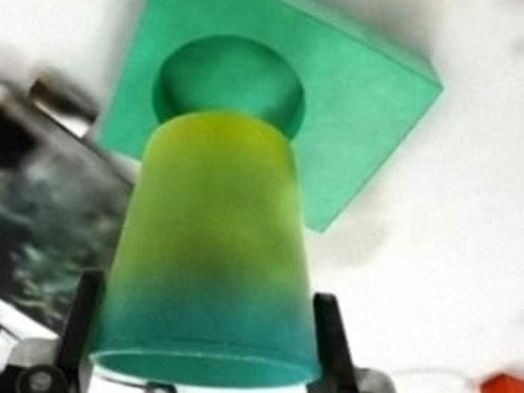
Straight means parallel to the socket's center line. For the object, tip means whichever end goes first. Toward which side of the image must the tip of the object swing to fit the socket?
Right
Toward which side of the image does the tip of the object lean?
Left
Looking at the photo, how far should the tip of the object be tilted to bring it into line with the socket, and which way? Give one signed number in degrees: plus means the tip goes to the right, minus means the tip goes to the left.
5°
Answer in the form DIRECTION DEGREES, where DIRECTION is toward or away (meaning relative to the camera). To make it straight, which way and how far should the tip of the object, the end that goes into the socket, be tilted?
away 16
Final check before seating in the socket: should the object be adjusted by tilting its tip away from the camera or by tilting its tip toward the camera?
It should be adjusted by tilting its tip 16° away from the camera.
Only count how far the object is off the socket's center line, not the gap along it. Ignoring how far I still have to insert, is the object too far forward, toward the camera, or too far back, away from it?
It's too far back.
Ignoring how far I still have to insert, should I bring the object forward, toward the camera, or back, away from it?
I should bring it forward.
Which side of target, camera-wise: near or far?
Far.
